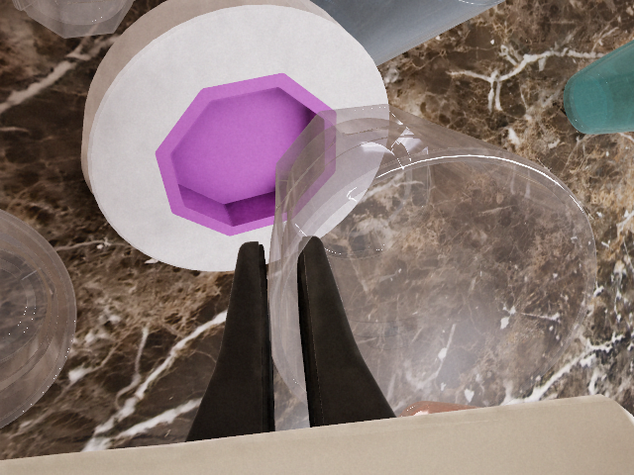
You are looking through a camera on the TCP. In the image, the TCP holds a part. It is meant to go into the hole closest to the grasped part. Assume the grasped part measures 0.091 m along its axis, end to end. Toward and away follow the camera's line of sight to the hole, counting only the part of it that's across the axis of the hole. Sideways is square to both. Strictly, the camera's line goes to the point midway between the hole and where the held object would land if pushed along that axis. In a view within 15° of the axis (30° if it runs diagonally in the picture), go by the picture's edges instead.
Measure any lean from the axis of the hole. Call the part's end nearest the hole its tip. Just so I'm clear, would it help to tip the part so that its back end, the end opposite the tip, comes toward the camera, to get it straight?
No
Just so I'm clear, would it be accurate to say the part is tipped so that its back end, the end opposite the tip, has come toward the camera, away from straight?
Yes
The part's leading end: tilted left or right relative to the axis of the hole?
right
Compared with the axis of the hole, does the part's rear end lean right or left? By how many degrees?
left, 3.7°
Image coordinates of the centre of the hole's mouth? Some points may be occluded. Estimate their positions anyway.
x=253, y=163
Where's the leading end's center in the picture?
x=355, y=183
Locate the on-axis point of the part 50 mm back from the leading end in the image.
x=390, y=239
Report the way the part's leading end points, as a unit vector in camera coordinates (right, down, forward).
[-0.15, -0.45, 0.88]
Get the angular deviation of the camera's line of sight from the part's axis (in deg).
24.5°
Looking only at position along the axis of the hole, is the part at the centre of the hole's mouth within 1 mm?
no
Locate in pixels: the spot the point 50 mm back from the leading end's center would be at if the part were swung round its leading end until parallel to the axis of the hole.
x=417, y=269
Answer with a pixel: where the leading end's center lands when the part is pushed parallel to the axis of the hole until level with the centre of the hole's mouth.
x=323, y=139
